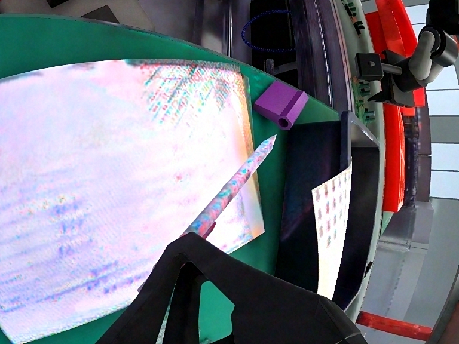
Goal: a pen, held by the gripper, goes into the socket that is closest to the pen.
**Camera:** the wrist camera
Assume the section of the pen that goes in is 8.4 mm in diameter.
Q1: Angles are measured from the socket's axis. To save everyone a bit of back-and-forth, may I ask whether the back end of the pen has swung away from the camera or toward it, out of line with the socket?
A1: Toward
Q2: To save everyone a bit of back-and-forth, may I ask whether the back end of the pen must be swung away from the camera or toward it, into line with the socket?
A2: Away
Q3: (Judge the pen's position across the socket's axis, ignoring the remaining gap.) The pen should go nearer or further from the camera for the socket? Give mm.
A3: Further, 6.9 mm.
